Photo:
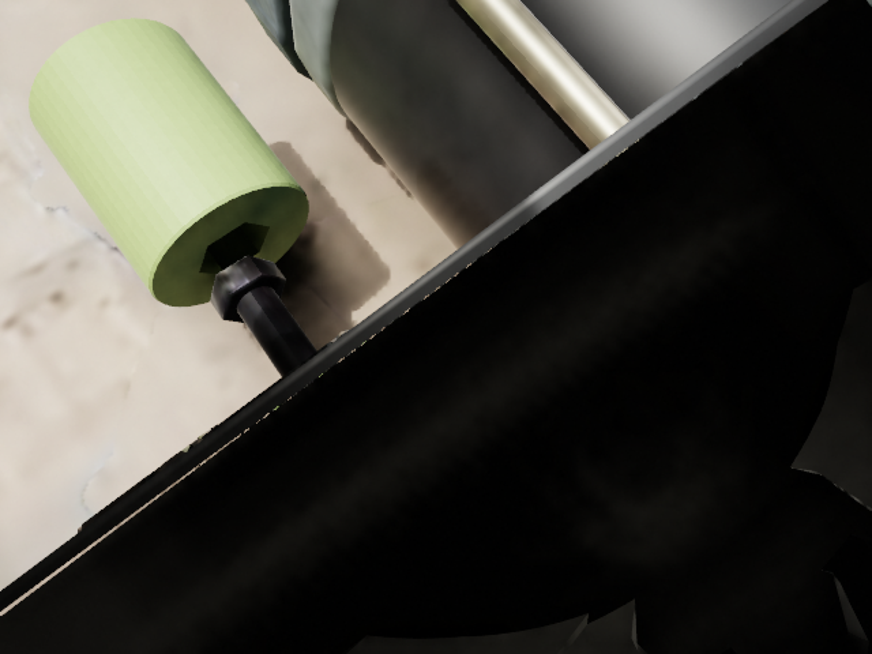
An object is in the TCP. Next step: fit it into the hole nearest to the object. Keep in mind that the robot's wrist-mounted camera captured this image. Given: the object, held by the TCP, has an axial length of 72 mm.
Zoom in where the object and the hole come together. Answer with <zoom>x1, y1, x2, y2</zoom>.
<zoom>110, 140, 360, 390</zoom>
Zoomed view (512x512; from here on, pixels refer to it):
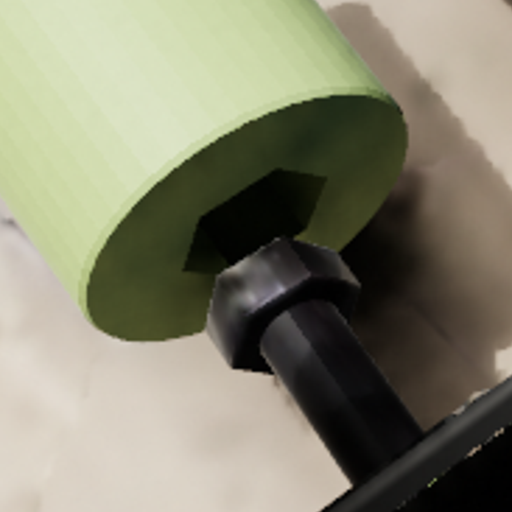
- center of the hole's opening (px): [255, 224]
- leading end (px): [268, 286]
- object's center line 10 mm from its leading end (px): [324, 367]
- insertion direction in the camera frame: [-0.61, -0.77, 0.21]
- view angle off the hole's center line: 64°
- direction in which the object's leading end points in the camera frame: [-0.58, -0.72, 0.38]
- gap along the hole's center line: 3.8 mm
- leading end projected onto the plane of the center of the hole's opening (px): [244, 254]
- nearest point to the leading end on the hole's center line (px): [280, 257]
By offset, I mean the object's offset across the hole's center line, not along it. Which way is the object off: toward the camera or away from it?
Away from the camera, 3.6 mm.
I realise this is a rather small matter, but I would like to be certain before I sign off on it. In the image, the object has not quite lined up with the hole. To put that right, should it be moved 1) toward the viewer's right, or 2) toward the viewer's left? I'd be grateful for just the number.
1
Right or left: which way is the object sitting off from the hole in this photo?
left
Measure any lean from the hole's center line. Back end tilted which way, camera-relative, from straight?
Toward the camera.
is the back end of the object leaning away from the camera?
no
